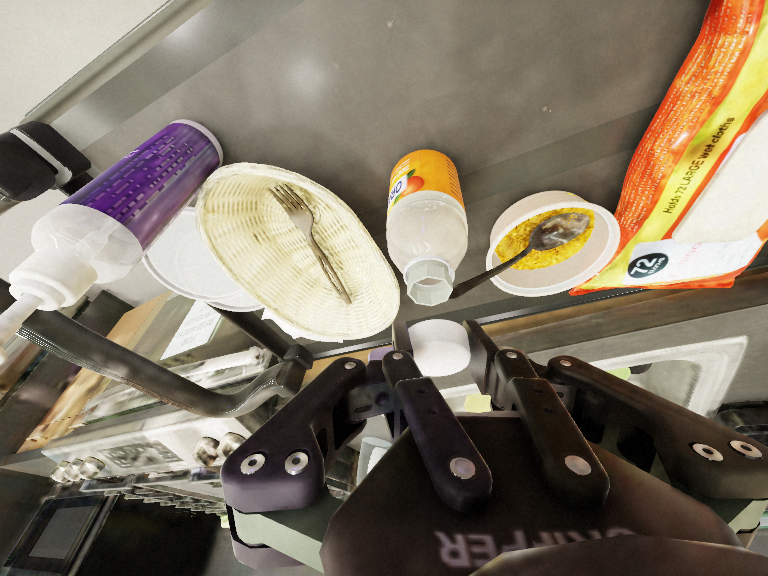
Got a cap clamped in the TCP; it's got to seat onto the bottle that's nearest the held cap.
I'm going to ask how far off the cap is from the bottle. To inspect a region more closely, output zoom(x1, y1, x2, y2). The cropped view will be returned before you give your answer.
zoom(340, 240, 490, 390)
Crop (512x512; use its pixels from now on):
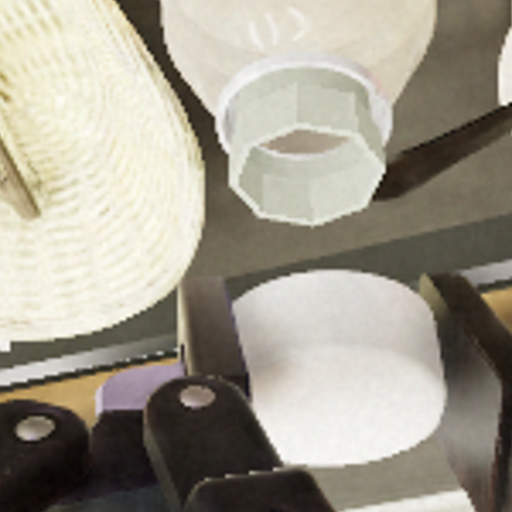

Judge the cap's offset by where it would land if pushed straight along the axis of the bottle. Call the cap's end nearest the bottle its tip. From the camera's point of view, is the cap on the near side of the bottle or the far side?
The near side.

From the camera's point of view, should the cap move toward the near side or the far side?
Toward the far side.

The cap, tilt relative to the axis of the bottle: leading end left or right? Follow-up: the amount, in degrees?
0°

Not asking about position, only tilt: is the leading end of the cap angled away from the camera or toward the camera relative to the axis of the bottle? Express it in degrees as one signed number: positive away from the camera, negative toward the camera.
0
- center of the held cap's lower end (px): x=324, y=335
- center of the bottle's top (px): x=307, y=177
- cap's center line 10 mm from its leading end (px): x=329, y=391
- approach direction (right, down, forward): [0.04, -0.73, 0.68]
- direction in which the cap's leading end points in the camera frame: [0.04, -0.73, 0.68]
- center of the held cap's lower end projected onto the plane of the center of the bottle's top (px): x=310, y=156
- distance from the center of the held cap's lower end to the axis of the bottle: 5.7 mm
